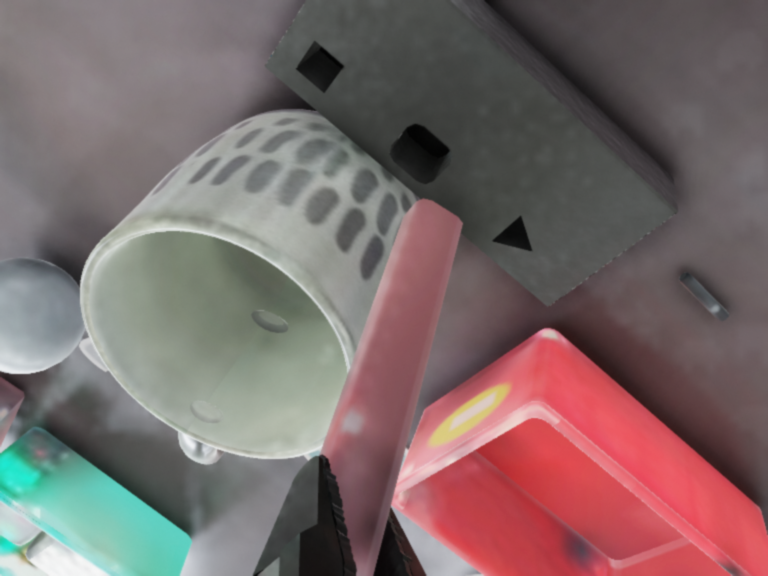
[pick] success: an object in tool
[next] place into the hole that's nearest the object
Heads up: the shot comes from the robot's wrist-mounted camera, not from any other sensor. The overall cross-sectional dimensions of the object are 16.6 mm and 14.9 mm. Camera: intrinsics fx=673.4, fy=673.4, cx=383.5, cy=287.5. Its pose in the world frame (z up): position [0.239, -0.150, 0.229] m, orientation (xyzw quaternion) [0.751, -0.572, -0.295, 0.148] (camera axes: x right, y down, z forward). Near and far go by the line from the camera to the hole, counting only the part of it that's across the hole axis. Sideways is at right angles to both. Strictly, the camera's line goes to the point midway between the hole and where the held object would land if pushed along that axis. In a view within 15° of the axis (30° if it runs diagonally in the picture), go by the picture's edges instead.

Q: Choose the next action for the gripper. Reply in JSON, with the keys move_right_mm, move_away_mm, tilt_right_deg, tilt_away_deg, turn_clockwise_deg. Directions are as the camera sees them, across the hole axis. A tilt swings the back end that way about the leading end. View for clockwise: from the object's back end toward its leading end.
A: {"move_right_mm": -13.2, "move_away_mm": -5.0, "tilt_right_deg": -5, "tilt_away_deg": -9, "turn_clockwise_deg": 5}
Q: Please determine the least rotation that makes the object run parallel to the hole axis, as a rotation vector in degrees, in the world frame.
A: [-3, 10, 0]
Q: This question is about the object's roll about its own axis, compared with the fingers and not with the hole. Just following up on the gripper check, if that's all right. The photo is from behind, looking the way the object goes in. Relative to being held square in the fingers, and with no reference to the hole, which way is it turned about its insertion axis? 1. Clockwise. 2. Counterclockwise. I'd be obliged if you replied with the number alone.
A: 2
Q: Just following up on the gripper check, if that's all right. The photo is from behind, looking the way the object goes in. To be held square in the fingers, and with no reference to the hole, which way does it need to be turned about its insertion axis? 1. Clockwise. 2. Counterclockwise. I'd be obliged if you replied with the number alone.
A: 1
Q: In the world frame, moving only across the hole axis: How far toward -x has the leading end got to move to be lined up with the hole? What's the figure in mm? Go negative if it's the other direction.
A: -7.6
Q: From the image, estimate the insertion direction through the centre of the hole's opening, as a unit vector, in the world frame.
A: [0.00, 0.00, -1.00]
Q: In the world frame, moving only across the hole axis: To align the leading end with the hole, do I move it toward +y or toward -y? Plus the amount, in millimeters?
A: +y, 11.9 mm
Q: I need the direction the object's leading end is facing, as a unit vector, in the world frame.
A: [0.17, 0.06, -0.98]
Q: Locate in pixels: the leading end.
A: [432, 223]
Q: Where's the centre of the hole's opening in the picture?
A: [420, 154]
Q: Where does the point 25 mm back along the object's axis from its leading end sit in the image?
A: [415, 279]
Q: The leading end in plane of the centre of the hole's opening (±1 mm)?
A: no
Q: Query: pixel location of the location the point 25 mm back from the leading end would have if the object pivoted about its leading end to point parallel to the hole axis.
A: [412, 266]
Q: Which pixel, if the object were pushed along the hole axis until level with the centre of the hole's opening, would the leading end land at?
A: [449, 184]
